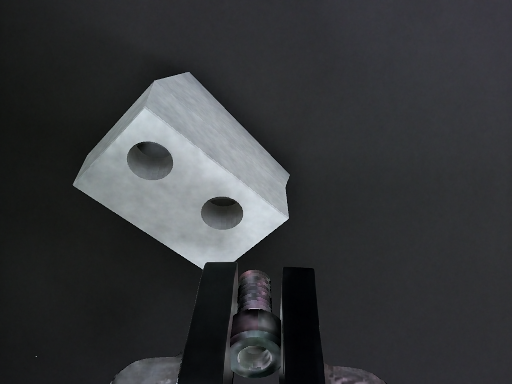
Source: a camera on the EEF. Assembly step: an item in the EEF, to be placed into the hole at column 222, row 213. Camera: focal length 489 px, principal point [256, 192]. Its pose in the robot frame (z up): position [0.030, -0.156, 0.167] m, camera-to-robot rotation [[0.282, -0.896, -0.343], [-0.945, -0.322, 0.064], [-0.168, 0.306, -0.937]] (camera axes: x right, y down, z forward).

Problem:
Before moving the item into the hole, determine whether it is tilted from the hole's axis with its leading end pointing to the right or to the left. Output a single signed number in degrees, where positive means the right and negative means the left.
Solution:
+1
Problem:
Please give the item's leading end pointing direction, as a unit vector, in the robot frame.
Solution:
[0.11, 0.21, -0.97]
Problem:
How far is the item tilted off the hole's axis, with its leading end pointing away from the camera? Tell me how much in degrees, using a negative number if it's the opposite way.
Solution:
+8
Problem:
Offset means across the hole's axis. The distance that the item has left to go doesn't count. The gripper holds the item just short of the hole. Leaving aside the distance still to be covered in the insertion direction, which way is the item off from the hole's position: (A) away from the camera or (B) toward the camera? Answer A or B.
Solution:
A
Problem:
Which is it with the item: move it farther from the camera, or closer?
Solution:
Move it closer to the camera, 3.9 mm.
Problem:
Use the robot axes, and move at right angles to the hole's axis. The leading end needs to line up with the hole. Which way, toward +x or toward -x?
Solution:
+x
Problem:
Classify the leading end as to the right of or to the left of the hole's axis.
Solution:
Right
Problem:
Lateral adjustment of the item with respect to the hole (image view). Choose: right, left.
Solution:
Left
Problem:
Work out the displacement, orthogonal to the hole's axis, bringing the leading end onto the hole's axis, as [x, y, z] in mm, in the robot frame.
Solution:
[1.5, 8.8, 2.8]
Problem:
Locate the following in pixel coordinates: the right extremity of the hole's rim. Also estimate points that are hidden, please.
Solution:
[243, 213]
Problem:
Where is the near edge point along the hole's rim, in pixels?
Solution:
[222, 196]
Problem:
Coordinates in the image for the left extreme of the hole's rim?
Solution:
[200, 213]
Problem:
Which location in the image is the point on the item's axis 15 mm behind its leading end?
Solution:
[254, 327]
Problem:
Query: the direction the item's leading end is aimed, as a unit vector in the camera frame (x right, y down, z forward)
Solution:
[-0.01, -0.46, 0.89]
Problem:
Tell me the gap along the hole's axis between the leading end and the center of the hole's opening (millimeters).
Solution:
21.8
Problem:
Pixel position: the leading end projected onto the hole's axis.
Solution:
[218, 271]
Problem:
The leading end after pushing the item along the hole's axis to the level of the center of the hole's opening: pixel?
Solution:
[252, 225]
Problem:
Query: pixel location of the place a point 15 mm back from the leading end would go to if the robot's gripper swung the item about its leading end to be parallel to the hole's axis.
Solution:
[255, 334]
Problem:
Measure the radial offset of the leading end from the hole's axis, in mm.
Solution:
9.3
